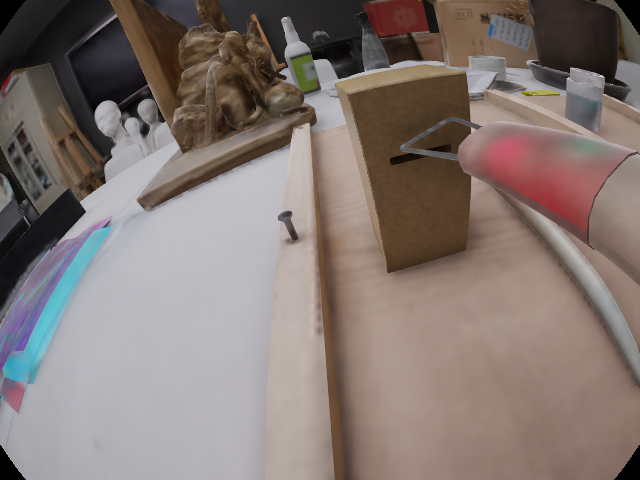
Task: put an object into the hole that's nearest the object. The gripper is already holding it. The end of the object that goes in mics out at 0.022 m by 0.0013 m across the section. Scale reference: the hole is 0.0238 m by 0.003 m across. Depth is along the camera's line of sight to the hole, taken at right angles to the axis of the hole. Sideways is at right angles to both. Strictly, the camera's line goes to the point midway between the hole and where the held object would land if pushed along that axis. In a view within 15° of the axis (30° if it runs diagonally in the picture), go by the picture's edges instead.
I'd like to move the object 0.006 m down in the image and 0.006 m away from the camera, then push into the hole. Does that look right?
No. Swing the object's rear end 9° down in the image and 10° away from the camera, pivoting on its leading end. Roll it 17° clockwise, as seen from its rear end. Then make that move, and push it straight in.
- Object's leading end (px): (425, 132)
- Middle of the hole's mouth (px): (421, 154)
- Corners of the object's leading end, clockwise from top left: (398, 146), (448, 117), (450, 120), (400, 149)
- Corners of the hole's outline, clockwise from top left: (389, 158), (451, 143), (451, 151), (390, 166)
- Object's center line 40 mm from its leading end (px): (499, 151)
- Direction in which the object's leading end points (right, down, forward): [0.01, -0.45, 0.89]
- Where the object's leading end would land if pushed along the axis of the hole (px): (422, 130)
